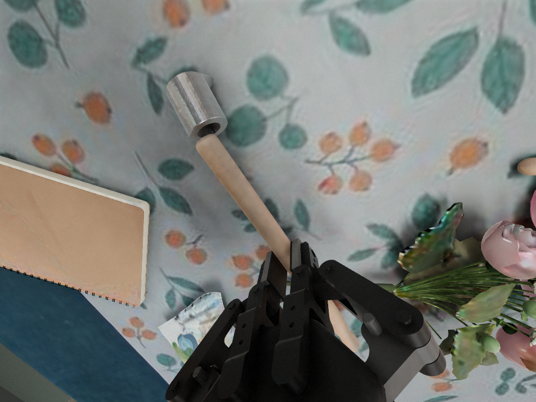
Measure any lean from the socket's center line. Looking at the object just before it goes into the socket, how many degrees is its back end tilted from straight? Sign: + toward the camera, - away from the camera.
-19.2°
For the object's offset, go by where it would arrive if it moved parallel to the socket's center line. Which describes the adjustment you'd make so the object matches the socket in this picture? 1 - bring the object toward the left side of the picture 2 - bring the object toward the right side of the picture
2
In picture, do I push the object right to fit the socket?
Yes
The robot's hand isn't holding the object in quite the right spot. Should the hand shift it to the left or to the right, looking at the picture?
It should shift it to the right.
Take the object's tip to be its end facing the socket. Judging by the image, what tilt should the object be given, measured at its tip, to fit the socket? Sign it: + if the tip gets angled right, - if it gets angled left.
7.8°
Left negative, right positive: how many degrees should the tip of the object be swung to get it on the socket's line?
7.8°
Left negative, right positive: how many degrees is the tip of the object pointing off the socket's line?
-7.8°
